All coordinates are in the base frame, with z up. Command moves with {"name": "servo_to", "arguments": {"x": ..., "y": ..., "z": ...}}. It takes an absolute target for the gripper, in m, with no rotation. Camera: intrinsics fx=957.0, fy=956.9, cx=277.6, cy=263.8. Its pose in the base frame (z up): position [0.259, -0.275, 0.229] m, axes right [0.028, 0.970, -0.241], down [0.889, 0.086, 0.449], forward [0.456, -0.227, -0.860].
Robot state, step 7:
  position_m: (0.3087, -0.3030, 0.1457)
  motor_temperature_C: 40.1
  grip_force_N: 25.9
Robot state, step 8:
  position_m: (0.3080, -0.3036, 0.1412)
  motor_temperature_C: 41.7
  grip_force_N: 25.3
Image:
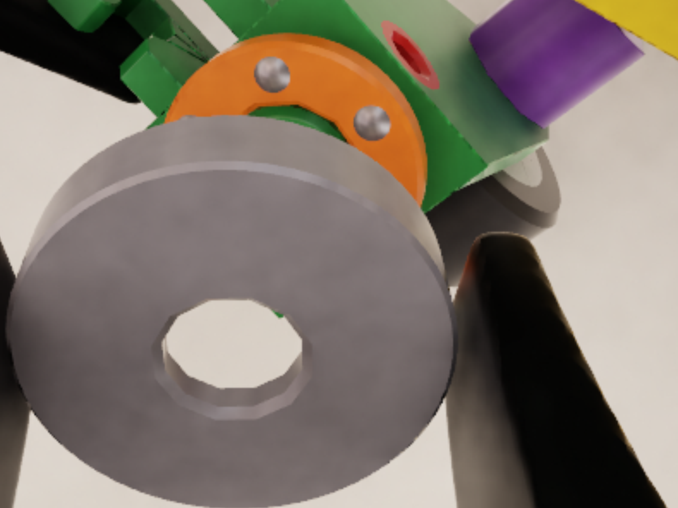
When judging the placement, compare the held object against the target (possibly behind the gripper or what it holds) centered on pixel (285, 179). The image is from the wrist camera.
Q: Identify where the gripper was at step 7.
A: (0.3087, -0.3030, 0.1457)

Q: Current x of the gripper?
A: 0.3080 m

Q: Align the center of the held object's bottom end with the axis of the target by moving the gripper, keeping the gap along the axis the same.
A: {"name": "servo_to", "arguments": {"x": 0.3077, "y": -0.3065, "z": 0.1412}}

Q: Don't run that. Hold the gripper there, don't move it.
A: {"name": "servo_to", "arguments": {"x": 0.3080, "y": -0.3036, "z": 0.1412}}

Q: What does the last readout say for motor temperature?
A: 41.7 C
